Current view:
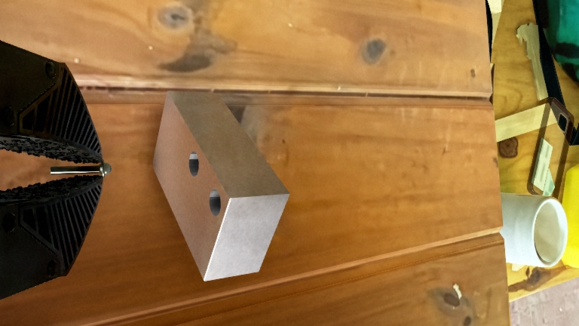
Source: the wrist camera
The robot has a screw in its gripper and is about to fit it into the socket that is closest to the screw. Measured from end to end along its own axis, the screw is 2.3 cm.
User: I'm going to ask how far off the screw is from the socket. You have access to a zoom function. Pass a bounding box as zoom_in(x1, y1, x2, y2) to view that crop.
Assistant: zoom_in(0, 60, 250, 310)
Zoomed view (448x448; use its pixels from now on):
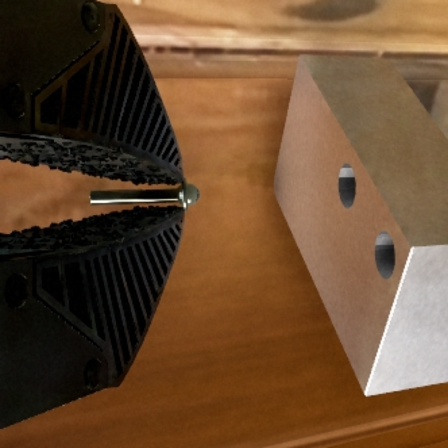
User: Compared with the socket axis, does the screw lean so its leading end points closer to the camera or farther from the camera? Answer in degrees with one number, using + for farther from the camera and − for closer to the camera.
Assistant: -12
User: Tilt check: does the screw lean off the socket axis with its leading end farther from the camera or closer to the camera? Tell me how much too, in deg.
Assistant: 12° closer
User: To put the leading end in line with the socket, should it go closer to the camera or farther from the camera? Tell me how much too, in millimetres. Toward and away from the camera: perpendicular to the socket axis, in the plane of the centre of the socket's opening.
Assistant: 7 mm closer
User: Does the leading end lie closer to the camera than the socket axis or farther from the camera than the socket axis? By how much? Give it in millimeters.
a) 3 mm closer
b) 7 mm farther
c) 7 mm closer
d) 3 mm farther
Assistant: b
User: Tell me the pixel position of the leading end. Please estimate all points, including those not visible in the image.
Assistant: (199, 194)
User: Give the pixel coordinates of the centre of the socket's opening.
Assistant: (346, 185)
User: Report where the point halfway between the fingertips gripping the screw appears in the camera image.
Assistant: (154, 195)
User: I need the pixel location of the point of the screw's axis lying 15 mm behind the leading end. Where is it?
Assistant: (128, 196)
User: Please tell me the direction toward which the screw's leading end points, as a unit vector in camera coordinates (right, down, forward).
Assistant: [0.93, -0.03, 0.37]
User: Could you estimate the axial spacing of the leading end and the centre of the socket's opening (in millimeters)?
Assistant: 33
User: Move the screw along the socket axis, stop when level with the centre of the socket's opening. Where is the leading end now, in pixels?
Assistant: (335, 189)
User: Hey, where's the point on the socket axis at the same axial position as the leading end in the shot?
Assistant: (207, 190)
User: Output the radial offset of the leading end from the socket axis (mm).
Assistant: 7
